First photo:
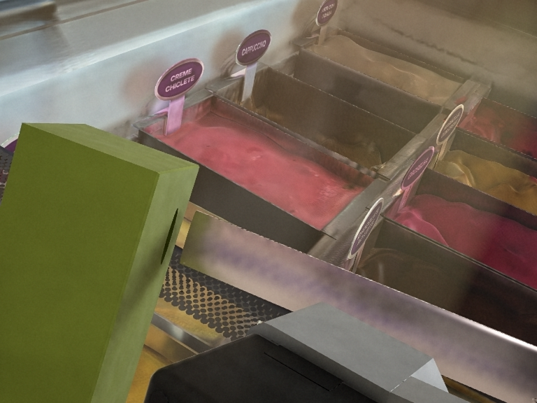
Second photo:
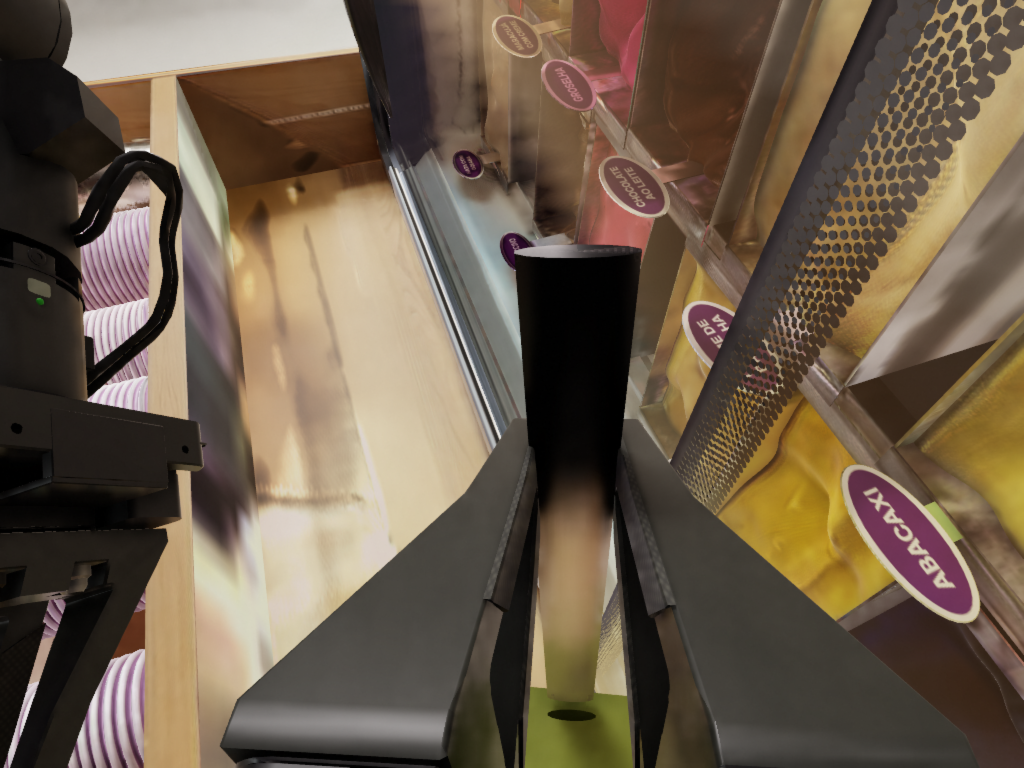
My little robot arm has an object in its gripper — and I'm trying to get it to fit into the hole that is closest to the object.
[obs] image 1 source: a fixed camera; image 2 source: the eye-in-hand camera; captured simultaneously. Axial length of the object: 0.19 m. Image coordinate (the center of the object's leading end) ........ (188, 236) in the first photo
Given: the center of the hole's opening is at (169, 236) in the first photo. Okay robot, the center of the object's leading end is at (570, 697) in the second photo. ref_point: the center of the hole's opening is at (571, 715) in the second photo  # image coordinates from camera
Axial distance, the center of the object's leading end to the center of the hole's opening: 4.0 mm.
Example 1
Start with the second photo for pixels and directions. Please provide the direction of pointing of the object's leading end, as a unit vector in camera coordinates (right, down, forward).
[0.07, 0.68, 0.73]

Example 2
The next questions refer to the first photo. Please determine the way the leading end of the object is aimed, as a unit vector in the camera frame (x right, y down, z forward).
[-0.91, -0.35, 0.22]

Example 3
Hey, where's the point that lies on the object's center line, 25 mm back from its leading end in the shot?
(268, 270)

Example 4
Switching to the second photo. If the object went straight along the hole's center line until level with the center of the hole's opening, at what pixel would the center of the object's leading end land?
(570, 701)

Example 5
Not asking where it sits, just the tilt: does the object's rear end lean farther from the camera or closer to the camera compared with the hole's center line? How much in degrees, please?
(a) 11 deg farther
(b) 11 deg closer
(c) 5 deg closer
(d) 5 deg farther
c

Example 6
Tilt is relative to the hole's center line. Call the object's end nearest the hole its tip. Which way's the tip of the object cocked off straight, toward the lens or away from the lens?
Away

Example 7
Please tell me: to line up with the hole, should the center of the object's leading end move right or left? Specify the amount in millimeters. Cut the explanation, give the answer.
1 mm right

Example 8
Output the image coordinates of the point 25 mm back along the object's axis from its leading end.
(570, 674)

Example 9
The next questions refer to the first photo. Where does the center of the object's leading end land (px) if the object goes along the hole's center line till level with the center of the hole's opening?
(175, 231)

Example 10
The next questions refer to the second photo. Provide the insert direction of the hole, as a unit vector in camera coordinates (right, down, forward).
[0.06, 0.74, 0.67]

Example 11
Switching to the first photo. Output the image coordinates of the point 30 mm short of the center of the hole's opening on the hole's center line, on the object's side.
(269, 275)

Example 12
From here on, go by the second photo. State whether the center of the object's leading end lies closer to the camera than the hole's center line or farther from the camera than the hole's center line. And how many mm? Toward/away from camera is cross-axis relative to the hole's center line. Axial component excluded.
5 mm farther

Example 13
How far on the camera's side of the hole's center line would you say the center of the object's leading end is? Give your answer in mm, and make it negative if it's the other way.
-5

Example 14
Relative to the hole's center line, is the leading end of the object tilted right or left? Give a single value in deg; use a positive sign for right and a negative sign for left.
0
